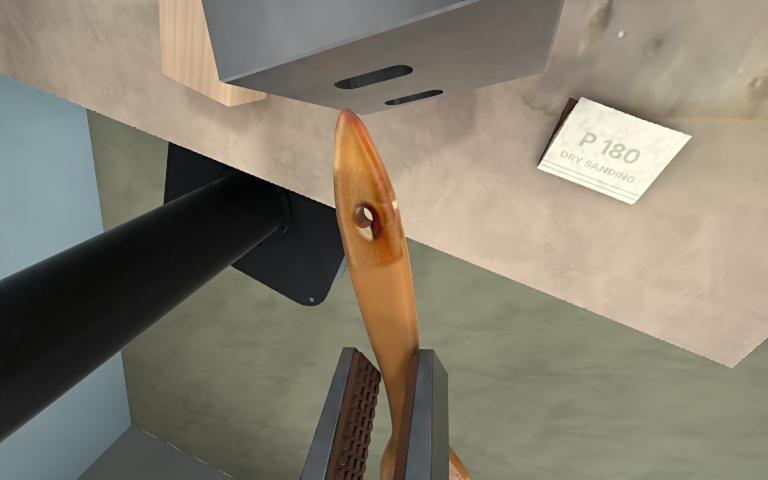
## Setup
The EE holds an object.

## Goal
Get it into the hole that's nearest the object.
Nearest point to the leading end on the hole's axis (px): (377, 105)
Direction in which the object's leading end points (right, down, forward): [-0.19, -0.95, -0.24]
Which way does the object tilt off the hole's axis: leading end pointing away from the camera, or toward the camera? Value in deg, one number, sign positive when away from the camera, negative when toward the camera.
-5
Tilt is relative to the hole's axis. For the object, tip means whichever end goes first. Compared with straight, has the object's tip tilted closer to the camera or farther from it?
Closer to the camera.
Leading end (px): (345, 108)
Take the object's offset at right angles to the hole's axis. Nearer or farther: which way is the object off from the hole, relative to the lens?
Nearer
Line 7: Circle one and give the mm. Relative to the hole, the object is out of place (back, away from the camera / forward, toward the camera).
Forward, toward the camera, 3.0 mm
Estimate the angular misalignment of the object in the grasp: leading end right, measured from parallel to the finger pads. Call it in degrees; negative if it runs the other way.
-1
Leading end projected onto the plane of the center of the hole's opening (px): (340, 80)
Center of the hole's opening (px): (373, 78)
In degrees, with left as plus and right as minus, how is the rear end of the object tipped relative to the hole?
-2°
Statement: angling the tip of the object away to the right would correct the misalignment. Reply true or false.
true
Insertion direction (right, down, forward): [-0.16, -0.97, -0.16]
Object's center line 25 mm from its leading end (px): (363, 192)
